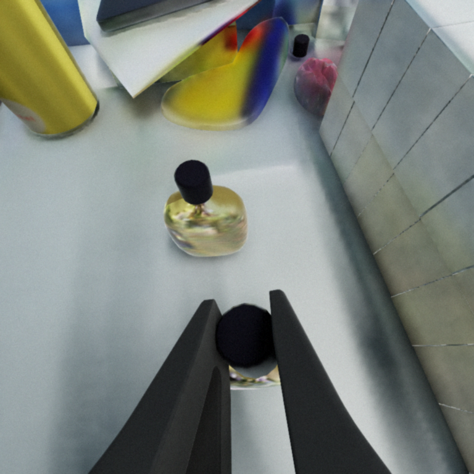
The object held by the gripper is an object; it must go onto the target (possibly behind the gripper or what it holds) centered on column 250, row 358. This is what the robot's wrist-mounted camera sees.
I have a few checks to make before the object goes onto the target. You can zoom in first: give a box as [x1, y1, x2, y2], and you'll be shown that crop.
[190, 290, 310, 410]
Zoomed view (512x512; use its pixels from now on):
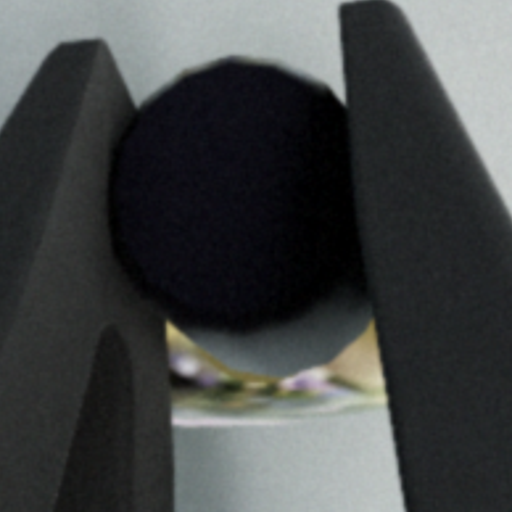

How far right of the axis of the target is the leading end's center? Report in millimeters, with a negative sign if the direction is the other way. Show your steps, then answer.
Leading end at (274, 245), target at (259, 291)
Gap along the axis ≈ 10.1 mm
Pushed straight on, it lands at (272, 246)
Its miss has a component of 13.5 px right
Scale that way ≈ 13.88 px/mm
Offset = 13.5 / 13.88 = 1.0 mm
Final answer: 1.0

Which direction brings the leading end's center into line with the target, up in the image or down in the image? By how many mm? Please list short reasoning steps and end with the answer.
Leading end at (274, 245), target at (259, 291)
Gap along the axis ≈ 10.1 mm
Pushed straight on, it lands at (272, 246)
Its miss has a component of 45.1 px up in the image
Scale that way ≈ 15.26 px/mm
Offset = 45.1 / 15.26 = 3.0 mm
Final answer: down, 3.0 mm

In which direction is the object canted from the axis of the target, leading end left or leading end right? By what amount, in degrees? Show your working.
Leading end at (274, 245)
10 mm back along its center line: (246, 200)
If it were straight, that would be at (276, 242)
The difference has a component of 29.4 px left
At about 17.76 px/mm, that's 29.4 / 17.76 = 1.7 mm
Its tail end leans asin(1.7 / 10) = 10° that way, so its leading end points right
Final answer: right, 10°

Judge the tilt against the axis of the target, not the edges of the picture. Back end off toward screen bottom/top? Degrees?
Toward screen top, 13°

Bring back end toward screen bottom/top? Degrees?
Toward screen bottom, 13°
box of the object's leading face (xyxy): [159, 127, 392, 379]
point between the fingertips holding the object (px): (240, 73)
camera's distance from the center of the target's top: 8.6 cm
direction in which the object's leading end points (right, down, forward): [0.21, 0.59, 0.78]
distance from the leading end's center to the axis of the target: 3.1 mm
